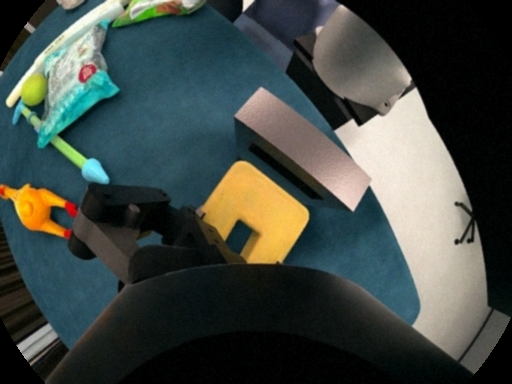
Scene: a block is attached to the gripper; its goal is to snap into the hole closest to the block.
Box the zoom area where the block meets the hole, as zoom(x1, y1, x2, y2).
zoom(220, 90, 400, 270)
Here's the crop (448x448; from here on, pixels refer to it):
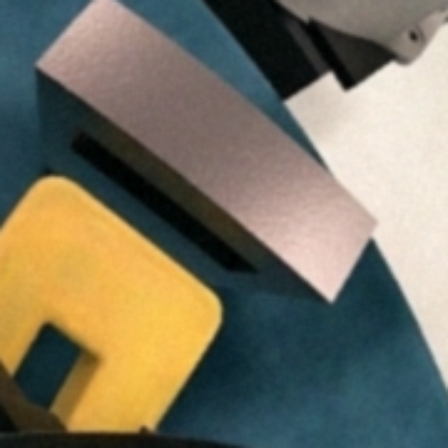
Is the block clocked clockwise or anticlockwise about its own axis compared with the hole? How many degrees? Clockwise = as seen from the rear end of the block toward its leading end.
Clockwise, 4 degrees
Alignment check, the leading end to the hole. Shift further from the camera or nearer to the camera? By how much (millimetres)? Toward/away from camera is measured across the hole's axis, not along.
Hard to tell from this view: probably between 12.0 mm nearer and 3.0 mm further. A closer look or another angle would help.
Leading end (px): (133, 241)
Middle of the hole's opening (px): (160, 205)
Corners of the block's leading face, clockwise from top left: (62, 171), (224, 299), (187, 296), (49, 189)
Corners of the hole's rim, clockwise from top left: (74, 124), (262, 273), (227, 271), (69, 148)
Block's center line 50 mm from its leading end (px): (41, 369)
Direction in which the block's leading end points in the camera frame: [0.58, -0.80, 0.16]
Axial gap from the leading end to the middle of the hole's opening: 14.9 mm
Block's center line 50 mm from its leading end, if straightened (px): (39, 365)
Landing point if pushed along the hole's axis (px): (160, 205)
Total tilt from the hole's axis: 6 degrees
